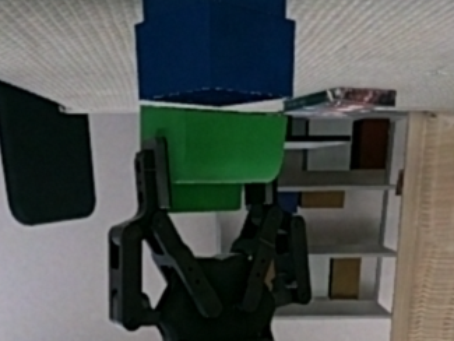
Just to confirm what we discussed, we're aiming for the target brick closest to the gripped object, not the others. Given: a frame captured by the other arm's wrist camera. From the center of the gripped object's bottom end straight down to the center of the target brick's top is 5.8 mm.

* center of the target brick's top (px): x=215, y=98
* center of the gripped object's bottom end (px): x=211, y=110
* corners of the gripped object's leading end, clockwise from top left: x=139, y=104, x=231, y=110, x=288, y=116, x=186, y=110
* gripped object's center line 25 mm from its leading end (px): x=209, y=157
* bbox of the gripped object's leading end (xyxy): [139, 104, 288, 116]
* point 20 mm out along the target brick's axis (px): x=215, y=137
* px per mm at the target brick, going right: 1.8
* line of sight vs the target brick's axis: 83.5 degrees
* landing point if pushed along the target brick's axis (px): x=211, y=98

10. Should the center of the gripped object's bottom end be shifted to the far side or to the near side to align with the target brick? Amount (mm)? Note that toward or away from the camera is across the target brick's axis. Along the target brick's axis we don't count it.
Unclear from this view: probably between 13 mm to the near side and 13 mm to the far side. A closer look or another angle would help.

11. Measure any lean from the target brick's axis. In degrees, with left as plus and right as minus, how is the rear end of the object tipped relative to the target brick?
+4.3°

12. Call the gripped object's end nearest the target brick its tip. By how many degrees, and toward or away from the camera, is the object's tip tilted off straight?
6.5 degrees, toward the camera.

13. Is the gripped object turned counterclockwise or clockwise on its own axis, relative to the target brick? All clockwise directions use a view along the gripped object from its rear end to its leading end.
counterclockwise

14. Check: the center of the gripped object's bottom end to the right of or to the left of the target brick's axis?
left

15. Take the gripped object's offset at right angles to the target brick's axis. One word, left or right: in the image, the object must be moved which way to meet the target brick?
right
